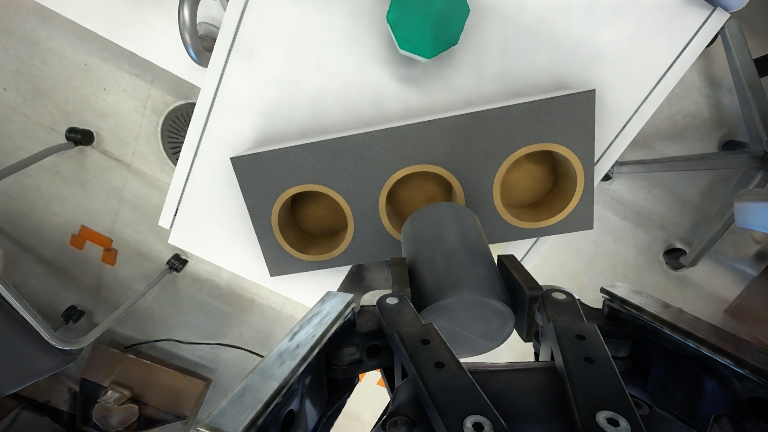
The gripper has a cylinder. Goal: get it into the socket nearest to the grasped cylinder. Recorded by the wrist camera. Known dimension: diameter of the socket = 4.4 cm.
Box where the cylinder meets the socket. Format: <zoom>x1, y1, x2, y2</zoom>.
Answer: <zoom>300, 120, 570, 390</zoom>
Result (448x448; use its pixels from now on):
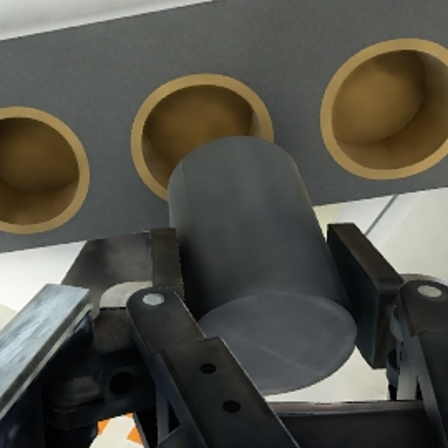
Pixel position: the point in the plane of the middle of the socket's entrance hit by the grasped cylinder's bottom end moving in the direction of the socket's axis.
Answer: [225, 159]
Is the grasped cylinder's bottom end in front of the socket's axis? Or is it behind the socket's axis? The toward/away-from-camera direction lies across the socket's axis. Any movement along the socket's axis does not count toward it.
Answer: behind
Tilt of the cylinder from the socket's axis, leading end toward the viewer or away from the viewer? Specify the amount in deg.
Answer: toward, 16.3 deg
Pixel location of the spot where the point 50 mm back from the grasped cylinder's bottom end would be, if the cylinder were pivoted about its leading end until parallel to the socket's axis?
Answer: [252, 269]
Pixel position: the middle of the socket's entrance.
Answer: [201, 143]
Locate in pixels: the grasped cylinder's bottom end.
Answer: [232, 187]
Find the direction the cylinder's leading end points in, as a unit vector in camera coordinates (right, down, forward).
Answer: [-0.02, -0.61, 0.80]
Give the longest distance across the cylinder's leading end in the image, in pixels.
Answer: 132 px
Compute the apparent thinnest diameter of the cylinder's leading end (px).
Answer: 99 px
